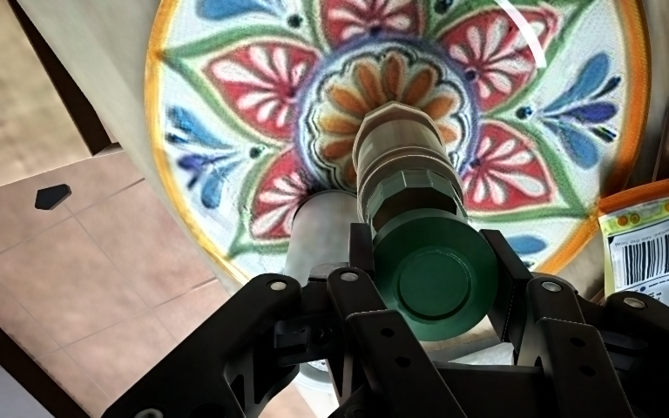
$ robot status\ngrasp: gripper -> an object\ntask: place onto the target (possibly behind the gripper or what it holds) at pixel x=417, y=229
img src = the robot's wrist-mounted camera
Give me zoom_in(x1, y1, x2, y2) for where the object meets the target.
zoom_in(310, 140, 550, 380)
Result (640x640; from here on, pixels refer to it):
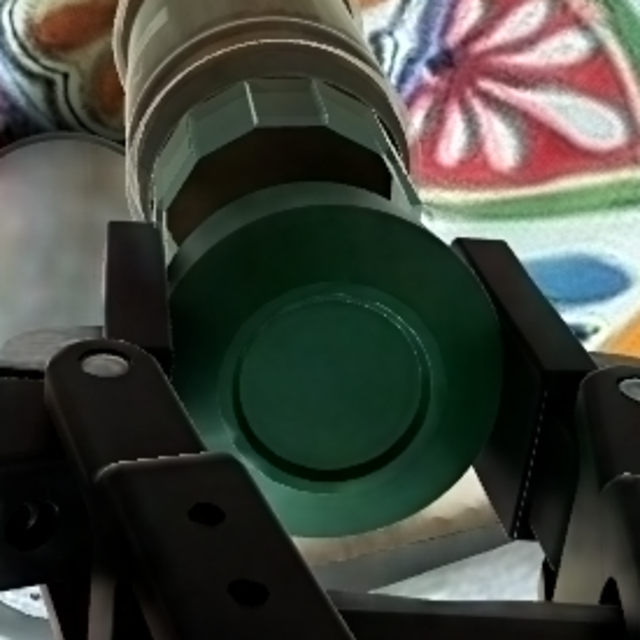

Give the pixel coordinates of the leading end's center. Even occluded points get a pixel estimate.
(307, 334)

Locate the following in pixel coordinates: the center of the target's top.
(287, 238)

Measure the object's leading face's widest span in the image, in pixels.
319 px

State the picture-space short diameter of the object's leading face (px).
297 px

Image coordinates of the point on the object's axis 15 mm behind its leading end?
(326, 378)

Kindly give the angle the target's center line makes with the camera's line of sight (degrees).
29 degrees

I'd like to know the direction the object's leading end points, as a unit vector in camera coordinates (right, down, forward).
[0.04, -0.22, 0.97]

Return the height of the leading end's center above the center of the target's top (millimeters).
7.1 mm

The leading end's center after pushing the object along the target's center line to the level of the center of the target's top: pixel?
(300, 305)

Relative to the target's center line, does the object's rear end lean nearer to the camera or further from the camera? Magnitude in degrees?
nearer, 12 degrees

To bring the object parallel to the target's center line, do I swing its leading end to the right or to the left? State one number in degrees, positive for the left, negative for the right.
-3

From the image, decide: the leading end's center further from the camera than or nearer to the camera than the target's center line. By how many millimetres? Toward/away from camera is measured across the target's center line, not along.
further, 10.2 mm

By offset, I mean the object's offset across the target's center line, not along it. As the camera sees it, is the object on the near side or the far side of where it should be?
the far side
